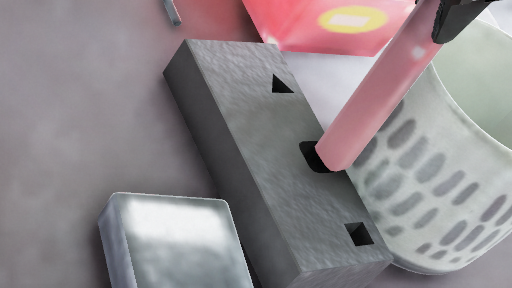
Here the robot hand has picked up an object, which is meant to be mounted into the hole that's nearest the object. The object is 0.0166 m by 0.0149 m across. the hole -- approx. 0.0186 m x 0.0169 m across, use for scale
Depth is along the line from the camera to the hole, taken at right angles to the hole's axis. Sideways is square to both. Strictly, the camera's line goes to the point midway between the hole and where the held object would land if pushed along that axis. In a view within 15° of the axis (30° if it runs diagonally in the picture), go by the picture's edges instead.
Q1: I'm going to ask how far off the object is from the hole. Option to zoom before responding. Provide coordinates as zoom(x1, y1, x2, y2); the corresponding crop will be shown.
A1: zoom(270, 40, 430, 200)
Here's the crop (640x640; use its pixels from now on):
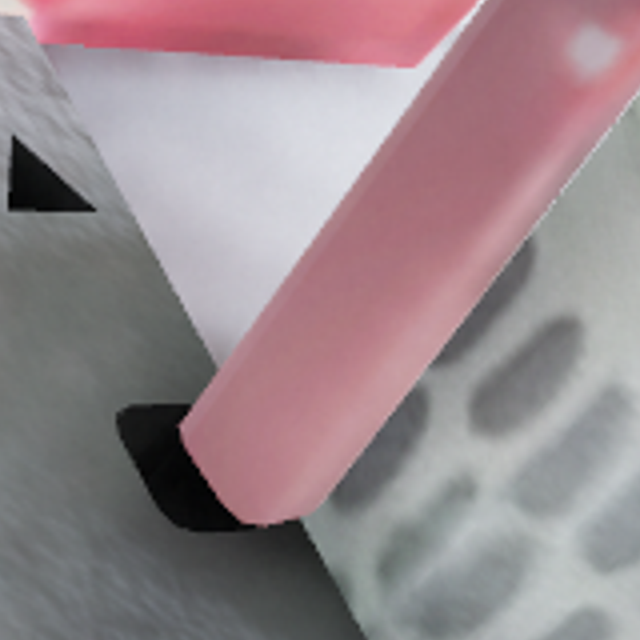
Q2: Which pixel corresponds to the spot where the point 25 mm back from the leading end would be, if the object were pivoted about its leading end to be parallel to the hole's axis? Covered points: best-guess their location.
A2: (369, 331)
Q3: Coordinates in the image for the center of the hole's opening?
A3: (191, 467)
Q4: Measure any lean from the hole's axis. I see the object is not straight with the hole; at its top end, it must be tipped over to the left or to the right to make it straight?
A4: It must be tipped to the right.
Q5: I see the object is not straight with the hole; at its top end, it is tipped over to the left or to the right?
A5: It is tipped to the left.
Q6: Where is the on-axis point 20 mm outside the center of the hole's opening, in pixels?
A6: (284, 361)
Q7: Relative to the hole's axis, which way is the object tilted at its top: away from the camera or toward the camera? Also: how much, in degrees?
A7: 5° toward
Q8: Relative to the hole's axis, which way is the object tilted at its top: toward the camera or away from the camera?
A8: toward
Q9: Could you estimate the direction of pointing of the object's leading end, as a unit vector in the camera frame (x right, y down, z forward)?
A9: [-0.40, 0.61, 0.68]
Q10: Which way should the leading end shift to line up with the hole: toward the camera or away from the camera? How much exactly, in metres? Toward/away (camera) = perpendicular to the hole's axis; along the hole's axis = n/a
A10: 0.0051 m toward
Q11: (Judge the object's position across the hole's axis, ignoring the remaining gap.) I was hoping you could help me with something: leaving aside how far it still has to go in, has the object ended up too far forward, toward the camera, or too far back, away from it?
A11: back
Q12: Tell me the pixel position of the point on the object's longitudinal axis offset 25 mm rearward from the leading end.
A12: (350, 330)
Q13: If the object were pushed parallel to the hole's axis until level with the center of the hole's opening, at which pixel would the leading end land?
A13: (240, 476)
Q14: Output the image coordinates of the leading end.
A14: (251, 464)
